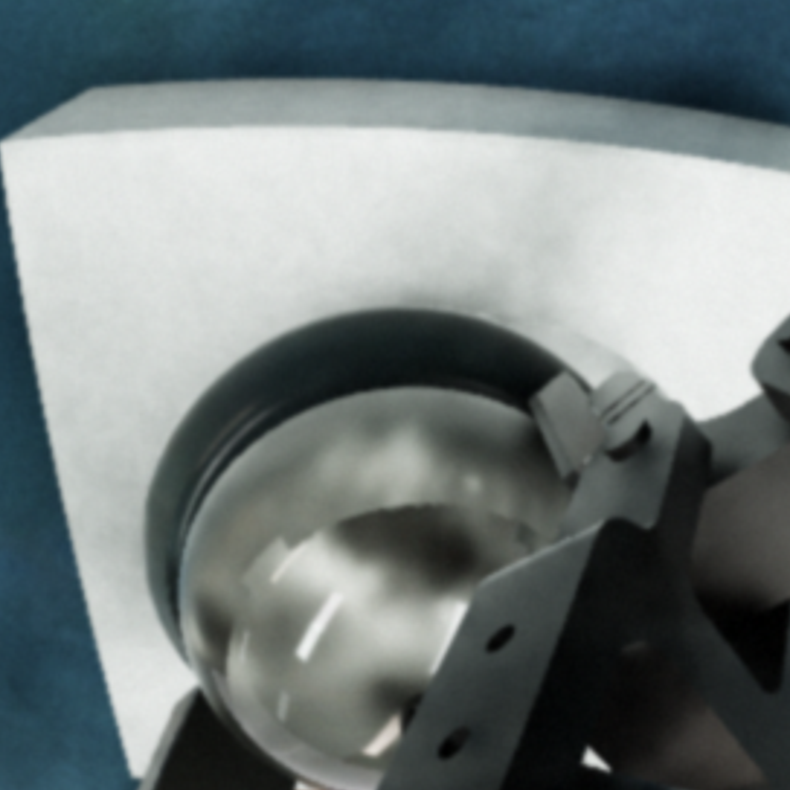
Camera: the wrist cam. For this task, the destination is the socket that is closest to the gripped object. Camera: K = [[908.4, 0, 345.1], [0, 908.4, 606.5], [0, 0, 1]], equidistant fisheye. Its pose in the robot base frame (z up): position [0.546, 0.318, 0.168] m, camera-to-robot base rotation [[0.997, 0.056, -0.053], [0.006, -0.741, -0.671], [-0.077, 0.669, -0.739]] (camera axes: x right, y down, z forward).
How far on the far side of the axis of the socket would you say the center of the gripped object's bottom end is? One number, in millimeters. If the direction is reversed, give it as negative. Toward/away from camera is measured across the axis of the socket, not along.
-4

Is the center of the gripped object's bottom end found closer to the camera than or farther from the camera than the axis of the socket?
closer

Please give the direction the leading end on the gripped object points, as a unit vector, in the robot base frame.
[-0.12, -0.14, -0.98]

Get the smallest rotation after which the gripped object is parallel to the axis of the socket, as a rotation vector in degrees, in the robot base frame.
[8, -7, 0]

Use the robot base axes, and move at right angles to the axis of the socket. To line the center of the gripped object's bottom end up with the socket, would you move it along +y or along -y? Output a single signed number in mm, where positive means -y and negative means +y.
3

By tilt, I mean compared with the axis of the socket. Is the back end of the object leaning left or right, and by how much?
Right, 7°

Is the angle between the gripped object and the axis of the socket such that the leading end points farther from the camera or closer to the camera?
farther

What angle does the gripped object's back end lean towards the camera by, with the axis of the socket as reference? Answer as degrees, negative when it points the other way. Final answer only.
8

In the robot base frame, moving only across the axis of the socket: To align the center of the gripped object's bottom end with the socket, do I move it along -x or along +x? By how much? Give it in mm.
13 mm +x

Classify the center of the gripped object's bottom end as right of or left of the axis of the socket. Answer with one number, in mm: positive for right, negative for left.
-12

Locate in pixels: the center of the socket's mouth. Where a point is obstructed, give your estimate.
(470, 539)

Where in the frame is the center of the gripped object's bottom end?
(396, 549)

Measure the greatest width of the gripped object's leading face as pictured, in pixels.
496

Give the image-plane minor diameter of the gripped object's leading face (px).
429

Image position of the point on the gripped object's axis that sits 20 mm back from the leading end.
(408, 619)

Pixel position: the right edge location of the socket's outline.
(705, 542)

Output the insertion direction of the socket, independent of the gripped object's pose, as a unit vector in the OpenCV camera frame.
[0.08, -0.67, 0.74]

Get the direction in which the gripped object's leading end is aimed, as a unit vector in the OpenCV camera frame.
[-0.04, -0.56, 0.83]

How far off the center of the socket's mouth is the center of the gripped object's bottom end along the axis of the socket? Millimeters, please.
8 mm

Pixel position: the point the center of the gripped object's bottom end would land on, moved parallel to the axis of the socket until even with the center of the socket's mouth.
(397, 519)

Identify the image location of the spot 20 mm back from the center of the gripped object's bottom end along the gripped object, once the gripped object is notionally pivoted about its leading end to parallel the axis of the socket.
(391, 634)
